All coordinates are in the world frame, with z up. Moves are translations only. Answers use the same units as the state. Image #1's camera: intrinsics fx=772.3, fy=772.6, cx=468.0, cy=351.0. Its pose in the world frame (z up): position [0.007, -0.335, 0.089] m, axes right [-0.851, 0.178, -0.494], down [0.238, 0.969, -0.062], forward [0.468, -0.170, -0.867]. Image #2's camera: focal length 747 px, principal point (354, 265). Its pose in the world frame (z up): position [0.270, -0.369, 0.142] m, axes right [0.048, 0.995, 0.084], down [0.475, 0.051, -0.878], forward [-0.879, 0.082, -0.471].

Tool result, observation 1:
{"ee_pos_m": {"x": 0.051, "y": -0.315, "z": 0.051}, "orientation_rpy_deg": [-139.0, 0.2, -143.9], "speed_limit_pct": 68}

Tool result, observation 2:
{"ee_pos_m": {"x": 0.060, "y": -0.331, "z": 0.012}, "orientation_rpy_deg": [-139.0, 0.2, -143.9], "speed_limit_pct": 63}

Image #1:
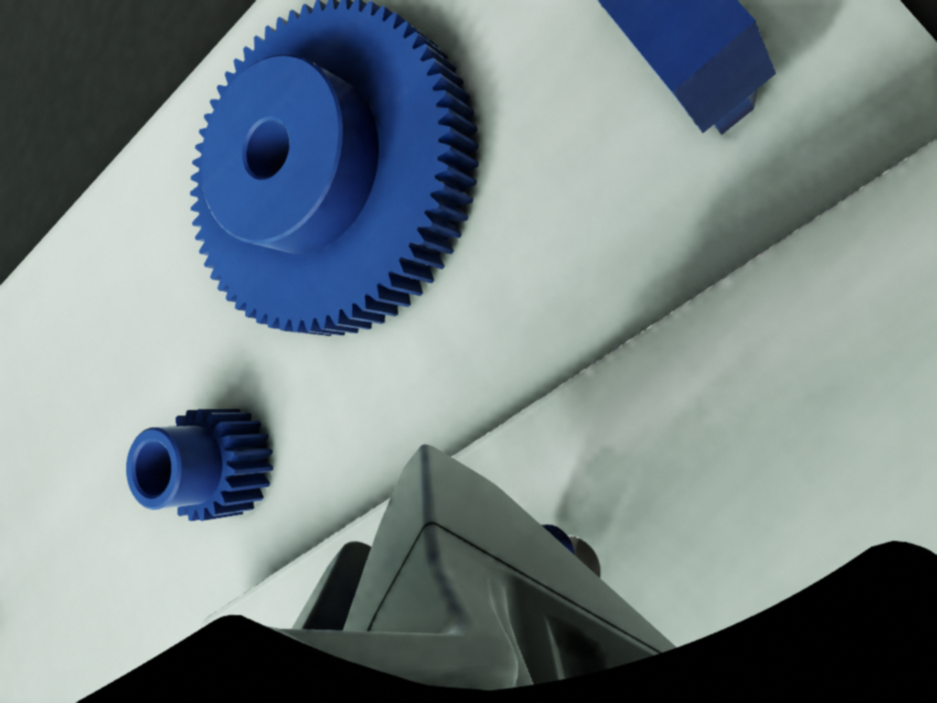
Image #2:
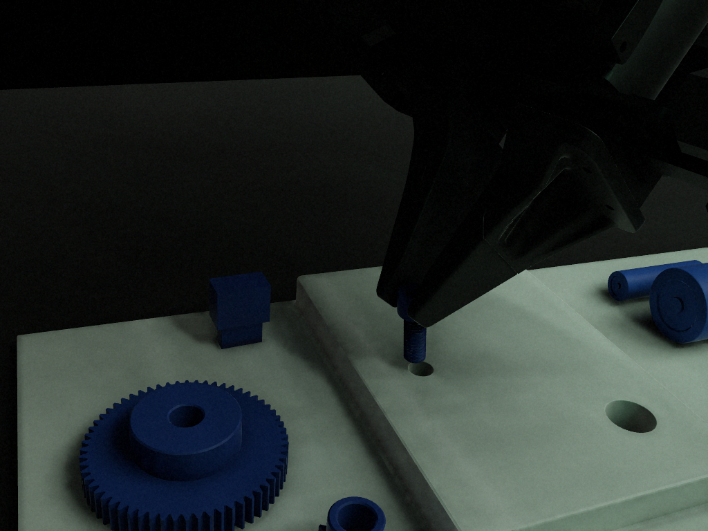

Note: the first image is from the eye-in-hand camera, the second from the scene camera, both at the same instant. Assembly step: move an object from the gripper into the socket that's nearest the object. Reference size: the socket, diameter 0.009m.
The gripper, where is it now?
{"x": 0.060, "y": -0.331, "z": 0.012}

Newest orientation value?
[-139.0, 0.2, -143.9]

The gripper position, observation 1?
{"x": 0.051, "y": -0.315, "z": 0.051}

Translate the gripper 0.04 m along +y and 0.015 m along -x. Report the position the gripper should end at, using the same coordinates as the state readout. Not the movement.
{"x": 0.045, "y": -0.291, "z": 0.012}

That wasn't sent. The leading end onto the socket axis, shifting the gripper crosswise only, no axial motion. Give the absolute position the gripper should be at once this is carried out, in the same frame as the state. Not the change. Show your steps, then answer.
Now at {"x": 0.060, "y": -0.331, "z": 0.012}
Move by {"x": 0.000, "y": 0.003, "z": 0.000}
x: 0.060 + 0.000 = 0.060
y: -0.331 + 0.003 = -0.328
z: 0.012 + 0.000 = 0.012
Answer: {"x": 0.060, "y": -0.328, "z": 0.012}
